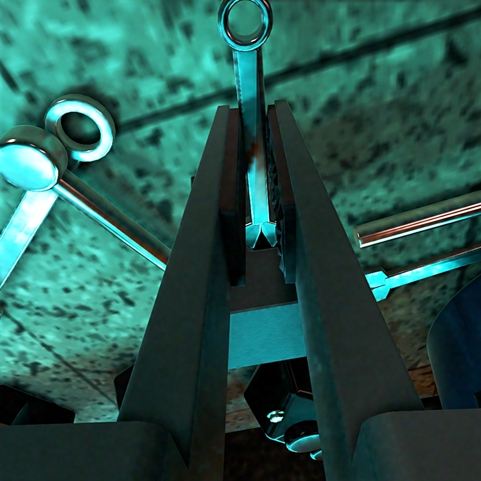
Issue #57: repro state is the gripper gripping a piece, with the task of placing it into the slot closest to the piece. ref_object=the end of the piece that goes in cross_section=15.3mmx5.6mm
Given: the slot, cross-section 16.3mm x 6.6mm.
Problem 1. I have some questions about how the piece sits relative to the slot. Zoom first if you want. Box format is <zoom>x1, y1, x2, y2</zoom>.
<zoom>160, 100, 340, 280</zoom>
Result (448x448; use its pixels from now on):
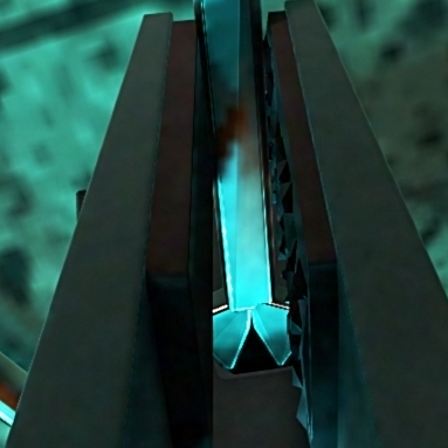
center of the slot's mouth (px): (278, 353)
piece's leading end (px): (254, 359)
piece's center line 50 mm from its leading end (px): (229, 37)
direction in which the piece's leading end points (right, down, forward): [0.10, 0.74, 0.67]
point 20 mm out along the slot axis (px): (272, 245)
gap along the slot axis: 0.6 mm
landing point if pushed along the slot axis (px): (254, 362)
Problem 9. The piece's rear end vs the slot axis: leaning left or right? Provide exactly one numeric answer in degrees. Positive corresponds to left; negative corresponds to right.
0
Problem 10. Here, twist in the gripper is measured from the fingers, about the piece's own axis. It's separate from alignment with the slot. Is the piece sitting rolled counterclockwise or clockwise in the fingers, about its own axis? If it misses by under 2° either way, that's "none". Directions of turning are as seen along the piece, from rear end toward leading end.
none
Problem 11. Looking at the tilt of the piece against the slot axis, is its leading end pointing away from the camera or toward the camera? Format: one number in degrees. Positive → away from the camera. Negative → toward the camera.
1
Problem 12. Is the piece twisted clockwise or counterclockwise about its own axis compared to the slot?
clockwise
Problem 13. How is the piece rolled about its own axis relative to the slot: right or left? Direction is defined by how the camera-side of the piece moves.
left
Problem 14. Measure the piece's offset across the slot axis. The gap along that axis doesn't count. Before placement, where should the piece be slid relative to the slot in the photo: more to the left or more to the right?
It should be slid more to the right.
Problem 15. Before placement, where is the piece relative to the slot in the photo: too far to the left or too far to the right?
It's too far to the left.
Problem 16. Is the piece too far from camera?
No
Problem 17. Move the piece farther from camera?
Yes
